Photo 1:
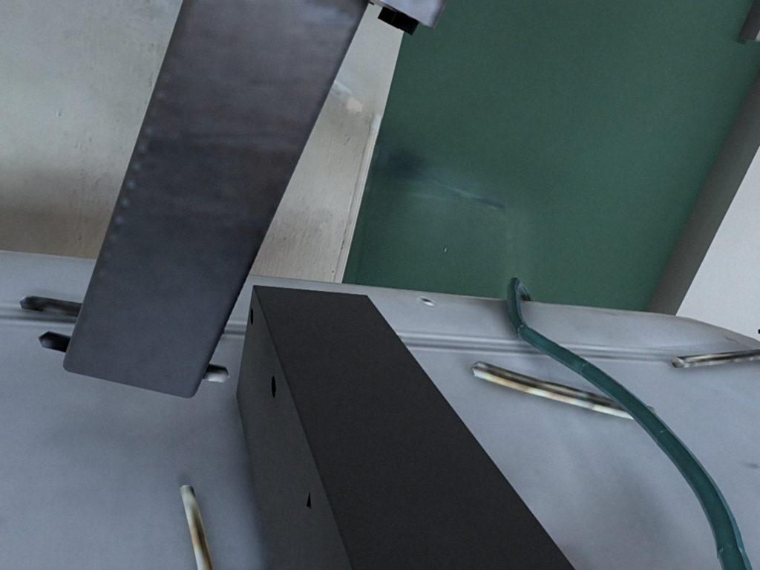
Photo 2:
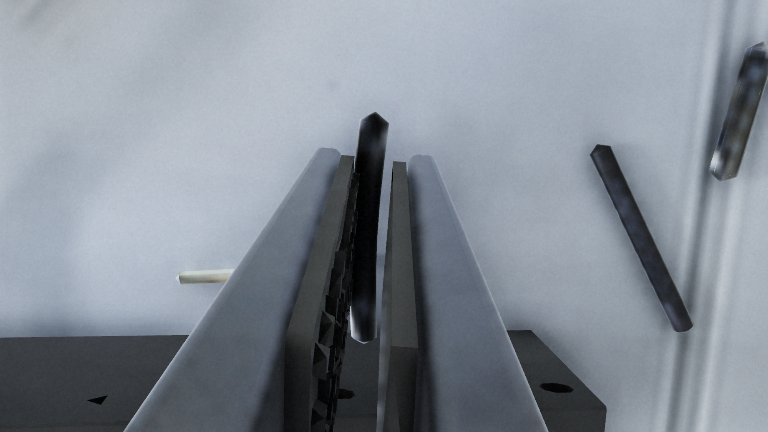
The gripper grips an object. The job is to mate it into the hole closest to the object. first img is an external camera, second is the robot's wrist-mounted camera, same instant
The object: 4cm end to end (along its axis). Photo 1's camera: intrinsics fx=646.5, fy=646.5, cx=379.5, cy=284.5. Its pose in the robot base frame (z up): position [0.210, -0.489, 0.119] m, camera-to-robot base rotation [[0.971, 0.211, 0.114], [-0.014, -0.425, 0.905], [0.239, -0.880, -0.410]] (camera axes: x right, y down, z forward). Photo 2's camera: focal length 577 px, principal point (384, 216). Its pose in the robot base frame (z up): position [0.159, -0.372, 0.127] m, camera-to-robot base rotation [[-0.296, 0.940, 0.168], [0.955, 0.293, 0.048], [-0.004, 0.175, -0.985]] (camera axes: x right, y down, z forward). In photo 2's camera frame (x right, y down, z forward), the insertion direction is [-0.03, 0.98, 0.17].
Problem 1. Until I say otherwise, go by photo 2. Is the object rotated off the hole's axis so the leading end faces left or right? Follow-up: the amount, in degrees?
left, 1 deg
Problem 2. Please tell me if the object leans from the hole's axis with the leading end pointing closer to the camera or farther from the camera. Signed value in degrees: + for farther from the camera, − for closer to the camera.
+10
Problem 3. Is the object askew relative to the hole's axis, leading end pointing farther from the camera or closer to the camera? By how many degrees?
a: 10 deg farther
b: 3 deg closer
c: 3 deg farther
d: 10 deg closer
a
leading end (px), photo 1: (230, 375)
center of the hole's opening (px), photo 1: (273, 386)
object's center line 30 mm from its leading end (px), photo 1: (89, 348)
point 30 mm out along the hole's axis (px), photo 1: (131, 381)
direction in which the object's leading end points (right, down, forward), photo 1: [0.89, 0.24, 0.40]
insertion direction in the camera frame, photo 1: [0.93, 0.09, 0.35]
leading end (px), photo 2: (363, 343)
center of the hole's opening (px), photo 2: (338, 393)
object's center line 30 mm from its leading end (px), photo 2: (370, 175)
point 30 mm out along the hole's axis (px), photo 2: (341, 224)
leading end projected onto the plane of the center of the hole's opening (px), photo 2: (361, 393)
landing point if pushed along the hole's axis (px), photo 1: (271, 377)
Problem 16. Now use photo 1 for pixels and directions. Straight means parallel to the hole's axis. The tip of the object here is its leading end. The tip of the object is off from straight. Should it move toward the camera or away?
toward
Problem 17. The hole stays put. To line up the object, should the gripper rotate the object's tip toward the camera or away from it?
Rotate the tip 5° toward the camera.
